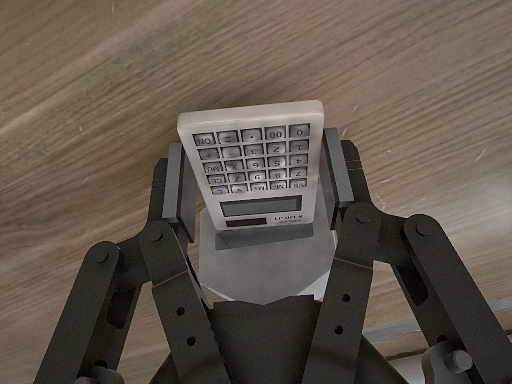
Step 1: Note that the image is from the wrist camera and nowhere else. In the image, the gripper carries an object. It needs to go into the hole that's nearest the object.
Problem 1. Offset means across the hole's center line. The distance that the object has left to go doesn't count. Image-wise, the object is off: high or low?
High

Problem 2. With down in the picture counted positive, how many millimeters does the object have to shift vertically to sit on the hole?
4.8 mm
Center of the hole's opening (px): (262, 234)

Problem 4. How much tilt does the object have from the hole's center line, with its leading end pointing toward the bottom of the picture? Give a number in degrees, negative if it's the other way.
3.6

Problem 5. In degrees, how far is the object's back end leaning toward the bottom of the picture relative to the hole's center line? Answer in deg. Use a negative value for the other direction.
-3.6
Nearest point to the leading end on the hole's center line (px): (259, 229)
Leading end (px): (264, 221)
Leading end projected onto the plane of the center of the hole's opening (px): (267, 226)
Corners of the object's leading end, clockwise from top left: (216, 219), (311, 211), (312, 223), (216, 231)
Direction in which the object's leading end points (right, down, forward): [0.08, 0.53, 0.84]
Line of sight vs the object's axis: 27.7°
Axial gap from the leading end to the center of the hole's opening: 7.8 mm
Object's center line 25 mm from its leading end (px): (260, 198)
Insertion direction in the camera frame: [0.26, 0.46, 0.85]

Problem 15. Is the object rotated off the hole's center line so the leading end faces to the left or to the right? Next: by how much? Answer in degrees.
10.2° left

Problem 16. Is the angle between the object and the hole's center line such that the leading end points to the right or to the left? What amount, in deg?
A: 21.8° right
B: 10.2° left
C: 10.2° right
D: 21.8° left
B
